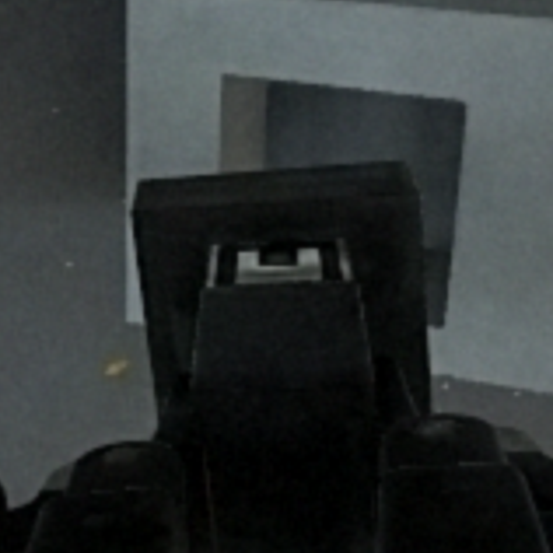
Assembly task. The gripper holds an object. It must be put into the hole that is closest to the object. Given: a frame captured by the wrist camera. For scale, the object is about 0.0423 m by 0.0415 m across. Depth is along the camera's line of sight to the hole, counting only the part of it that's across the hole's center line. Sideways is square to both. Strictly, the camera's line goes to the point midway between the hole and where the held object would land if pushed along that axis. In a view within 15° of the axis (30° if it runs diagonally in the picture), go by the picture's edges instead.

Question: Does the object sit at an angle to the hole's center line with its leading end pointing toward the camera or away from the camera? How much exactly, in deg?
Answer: 7° away
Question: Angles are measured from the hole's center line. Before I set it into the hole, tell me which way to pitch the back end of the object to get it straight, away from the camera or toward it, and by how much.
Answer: Away from the camera by 7°
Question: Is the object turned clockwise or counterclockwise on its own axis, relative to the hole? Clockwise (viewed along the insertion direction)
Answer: counterclockwise
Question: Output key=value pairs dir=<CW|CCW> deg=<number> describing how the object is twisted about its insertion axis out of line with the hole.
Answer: dir=CCW deg=8
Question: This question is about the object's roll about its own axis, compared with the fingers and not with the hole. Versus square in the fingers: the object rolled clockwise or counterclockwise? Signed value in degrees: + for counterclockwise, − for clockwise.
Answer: -1
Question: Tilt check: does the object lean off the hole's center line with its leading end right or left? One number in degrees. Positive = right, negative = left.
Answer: -12
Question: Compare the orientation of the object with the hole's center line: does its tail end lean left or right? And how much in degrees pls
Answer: 12° right
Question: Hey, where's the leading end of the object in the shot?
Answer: x=285, y=292
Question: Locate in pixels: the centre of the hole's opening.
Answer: x=334, y=203
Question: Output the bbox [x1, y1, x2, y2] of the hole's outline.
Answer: [213, 73, 473, 329]
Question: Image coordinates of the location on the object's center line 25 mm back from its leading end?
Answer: x=285, y=366
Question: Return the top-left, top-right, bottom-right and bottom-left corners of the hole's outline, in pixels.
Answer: x=221, y=73, x=473, y=101, x=443, y=329, x=213, y=291
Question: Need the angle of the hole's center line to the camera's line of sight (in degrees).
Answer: 24
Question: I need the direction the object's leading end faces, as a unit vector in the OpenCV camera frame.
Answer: [0.09, -0.43, 0.90]
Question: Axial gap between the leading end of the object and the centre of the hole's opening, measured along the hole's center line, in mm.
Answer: 40 mm
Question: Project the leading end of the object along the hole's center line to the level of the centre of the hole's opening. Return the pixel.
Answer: x=336, y=201
